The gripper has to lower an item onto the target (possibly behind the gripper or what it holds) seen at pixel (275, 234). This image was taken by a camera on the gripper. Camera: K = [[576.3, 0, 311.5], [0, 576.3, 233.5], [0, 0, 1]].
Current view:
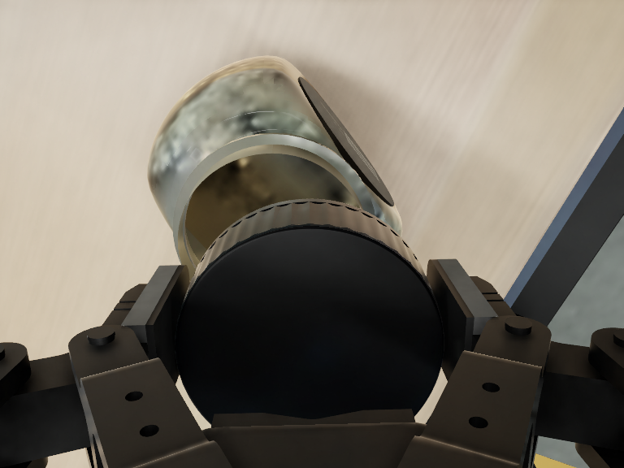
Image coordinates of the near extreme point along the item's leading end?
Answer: (312, 198)
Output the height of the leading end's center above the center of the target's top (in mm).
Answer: 30
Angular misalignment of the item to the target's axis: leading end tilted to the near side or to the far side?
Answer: Far side
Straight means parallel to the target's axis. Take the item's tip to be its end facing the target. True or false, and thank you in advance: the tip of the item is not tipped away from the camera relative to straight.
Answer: False
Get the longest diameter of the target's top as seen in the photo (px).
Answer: 205
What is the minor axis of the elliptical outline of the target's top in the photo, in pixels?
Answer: 188
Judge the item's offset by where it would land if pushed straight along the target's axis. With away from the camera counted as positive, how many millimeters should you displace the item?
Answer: -10 mm
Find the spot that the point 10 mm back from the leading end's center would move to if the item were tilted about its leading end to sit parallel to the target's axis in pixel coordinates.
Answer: (310, 334)
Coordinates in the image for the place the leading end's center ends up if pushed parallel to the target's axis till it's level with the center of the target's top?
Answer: (307, 265)
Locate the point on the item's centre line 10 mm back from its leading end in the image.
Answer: (310, 332)
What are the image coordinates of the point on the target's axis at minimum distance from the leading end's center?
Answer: (271, 279)
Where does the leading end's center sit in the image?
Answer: (309, 314)
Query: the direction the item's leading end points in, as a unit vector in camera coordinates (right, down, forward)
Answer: [-0.02, -0.32, 0.95]
